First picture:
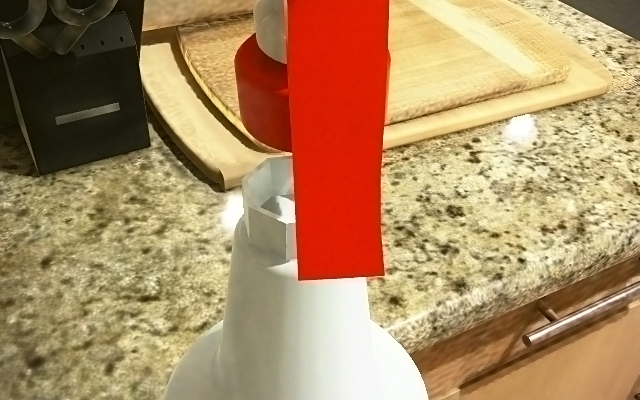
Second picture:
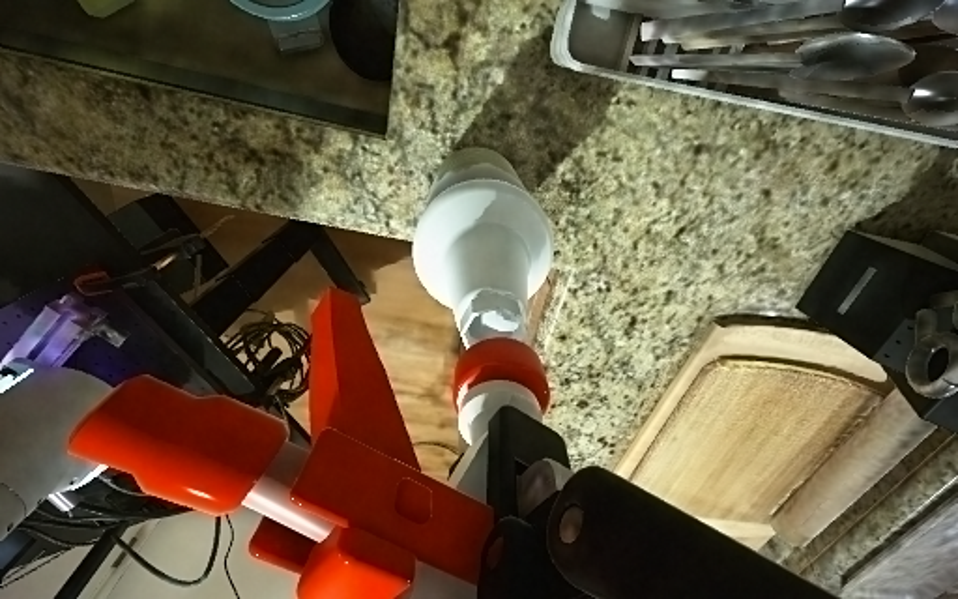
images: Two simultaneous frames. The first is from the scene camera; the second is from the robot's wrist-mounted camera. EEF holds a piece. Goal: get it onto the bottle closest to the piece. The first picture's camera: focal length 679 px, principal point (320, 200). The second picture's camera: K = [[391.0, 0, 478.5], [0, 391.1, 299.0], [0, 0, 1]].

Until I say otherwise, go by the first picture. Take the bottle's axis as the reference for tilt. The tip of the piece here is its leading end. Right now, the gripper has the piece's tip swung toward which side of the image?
Right
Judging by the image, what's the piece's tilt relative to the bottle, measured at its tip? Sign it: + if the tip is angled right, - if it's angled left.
2°
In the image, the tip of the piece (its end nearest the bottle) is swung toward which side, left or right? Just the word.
right
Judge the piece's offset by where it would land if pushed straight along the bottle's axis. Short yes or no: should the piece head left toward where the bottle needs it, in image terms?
Yes
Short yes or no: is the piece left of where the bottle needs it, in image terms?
No
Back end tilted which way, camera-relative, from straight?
Toward the camera.
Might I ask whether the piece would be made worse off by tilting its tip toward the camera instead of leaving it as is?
No
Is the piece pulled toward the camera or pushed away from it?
pushed
